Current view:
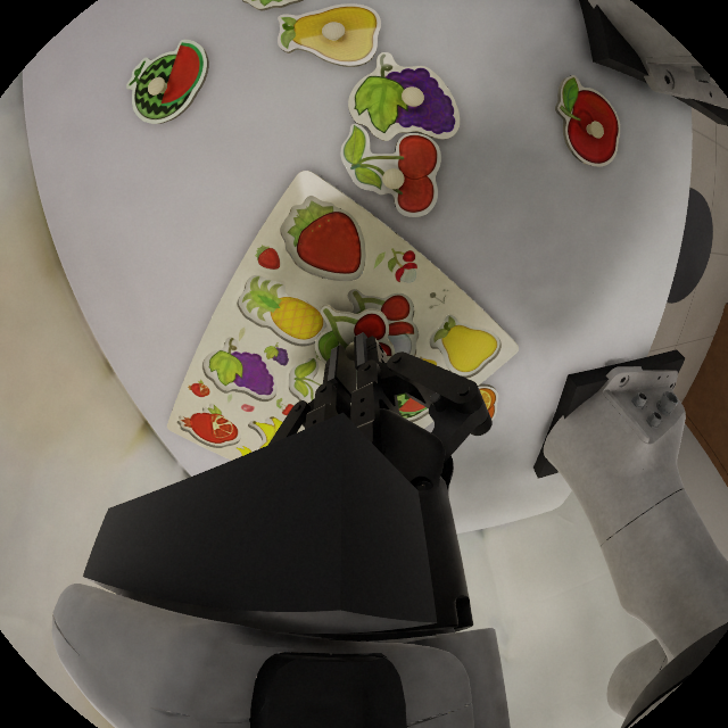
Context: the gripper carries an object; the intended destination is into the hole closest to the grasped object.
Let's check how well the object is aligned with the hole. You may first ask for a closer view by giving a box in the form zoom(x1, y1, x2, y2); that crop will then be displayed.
zoom(240, 170, 460, 390)
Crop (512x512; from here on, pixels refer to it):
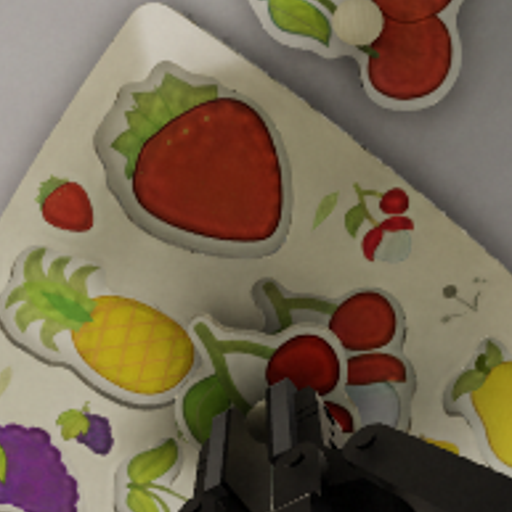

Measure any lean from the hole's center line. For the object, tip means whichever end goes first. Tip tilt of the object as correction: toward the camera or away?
As correction, the tip should be tilted 3.7° toward the camera.

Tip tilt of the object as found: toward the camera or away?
As found, the tip is tilted 3.7° away from the camera.

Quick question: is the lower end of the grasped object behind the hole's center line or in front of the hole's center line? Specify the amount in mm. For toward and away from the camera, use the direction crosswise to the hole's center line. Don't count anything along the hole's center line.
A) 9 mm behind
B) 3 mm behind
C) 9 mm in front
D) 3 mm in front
B

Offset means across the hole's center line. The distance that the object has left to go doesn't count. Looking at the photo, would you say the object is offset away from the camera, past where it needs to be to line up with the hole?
Yes

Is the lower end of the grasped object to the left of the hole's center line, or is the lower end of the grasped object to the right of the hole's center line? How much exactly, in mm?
20 mm left

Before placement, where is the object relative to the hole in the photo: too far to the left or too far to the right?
It's too far to the left.
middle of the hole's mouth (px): [328, 376]
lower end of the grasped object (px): [268, 414]
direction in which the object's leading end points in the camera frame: [0.00, -0.55, 0.84]
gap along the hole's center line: 14 mm
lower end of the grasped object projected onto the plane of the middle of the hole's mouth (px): [268, 391]
